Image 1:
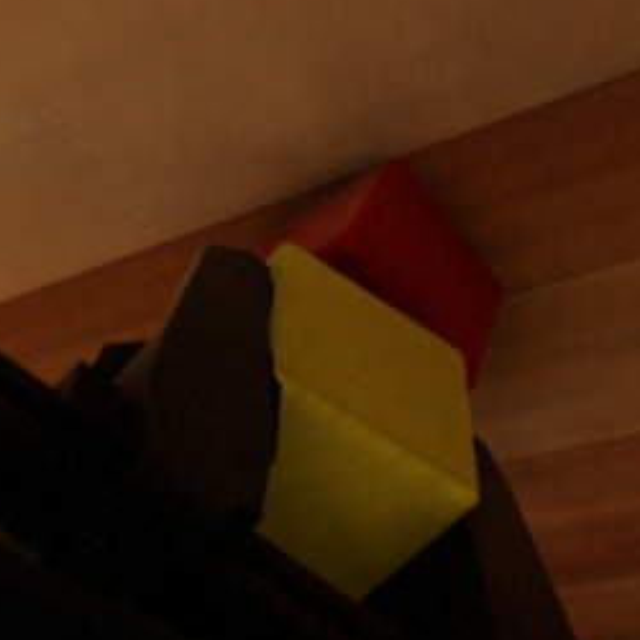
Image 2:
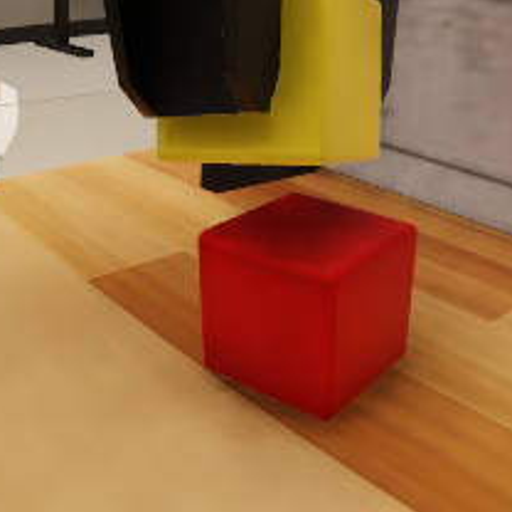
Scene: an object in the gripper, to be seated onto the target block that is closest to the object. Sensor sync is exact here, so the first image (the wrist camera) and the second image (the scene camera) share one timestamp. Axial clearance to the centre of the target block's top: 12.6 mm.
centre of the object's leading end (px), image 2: (273, 160)
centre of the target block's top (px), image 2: (311, 226)
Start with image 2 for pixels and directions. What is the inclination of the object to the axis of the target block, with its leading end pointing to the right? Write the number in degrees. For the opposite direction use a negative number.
2
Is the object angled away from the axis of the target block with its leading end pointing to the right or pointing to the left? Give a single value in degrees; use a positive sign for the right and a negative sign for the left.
2
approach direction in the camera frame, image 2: [-0.06, 0.93, 0.35]
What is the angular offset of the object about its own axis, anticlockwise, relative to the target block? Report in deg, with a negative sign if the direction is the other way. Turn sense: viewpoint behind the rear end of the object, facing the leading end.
13
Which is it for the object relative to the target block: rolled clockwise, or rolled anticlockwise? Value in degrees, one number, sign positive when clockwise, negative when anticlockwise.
-13
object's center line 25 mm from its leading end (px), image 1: (304, 490)
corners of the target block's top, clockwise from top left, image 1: (203, 324), (349, 235), (477, 392), (324, 464)
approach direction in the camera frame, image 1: [0.35, -0.52, 0.78]
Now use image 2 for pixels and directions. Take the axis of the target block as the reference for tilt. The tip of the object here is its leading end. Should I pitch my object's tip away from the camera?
Yes.
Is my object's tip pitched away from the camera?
No.
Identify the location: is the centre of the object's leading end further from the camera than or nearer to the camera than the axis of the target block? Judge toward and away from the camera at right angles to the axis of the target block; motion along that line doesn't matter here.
nearer
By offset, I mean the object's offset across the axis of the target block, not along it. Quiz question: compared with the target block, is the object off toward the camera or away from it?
Toward it
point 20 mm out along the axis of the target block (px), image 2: (315, 117)
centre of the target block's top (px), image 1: (336, 357)
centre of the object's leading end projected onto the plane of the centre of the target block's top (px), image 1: (335, 316)
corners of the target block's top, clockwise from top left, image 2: (194, 230), (293, 188), (421, 222), (334, 277)
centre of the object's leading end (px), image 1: (310, 364)
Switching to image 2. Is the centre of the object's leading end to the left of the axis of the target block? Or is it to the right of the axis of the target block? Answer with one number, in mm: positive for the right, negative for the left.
-6.9
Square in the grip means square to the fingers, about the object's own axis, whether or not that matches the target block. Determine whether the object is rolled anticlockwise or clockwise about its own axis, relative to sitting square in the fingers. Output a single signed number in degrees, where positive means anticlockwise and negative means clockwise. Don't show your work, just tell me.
6
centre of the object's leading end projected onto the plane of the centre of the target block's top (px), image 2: (272, 229)
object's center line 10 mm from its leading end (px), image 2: (274, 102)
